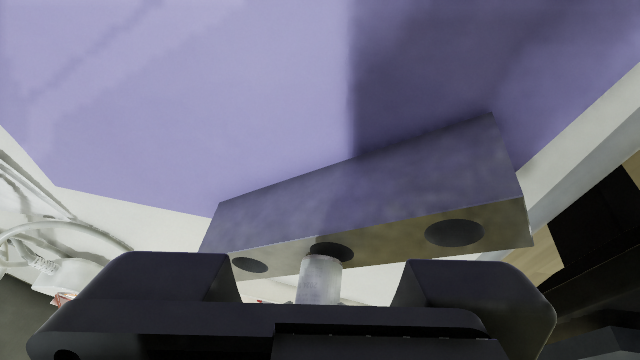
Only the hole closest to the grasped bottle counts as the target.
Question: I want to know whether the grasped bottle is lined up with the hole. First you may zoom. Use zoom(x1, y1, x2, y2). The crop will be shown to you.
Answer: zoom(270, 220, 370, 320)
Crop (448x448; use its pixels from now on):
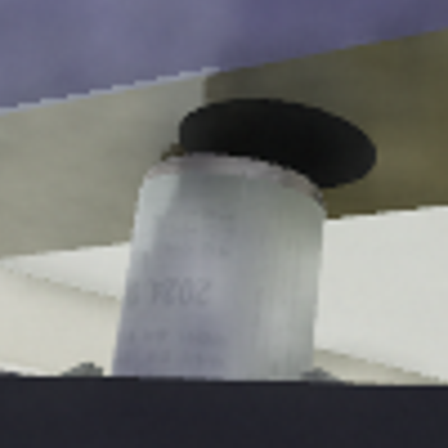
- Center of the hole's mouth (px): x=276, y=146
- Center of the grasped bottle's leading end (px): x=235, y=181
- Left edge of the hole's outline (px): x=177, y=132
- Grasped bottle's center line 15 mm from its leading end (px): x=220, y=301
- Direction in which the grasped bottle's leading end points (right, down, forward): [0.13, -0.83, 0.54]
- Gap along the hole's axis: 1.8 mm
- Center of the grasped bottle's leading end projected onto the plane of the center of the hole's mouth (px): x=237, y=168
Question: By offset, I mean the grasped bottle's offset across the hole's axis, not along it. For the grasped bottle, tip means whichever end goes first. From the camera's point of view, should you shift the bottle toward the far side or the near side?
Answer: The near side
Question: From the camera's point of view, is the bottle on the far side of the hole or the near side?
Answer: The far side
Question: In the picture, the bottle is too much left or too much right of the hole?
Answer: Too much left
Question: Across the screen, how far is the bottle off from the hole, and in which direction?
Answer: 4.6 mm to the left
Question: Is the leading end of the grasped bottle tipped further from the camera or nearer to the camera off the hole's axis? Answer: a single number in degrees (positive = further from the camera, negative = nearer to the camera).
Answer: -6
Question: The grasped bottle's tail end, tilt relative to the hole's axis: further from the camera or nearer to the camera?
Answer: Further
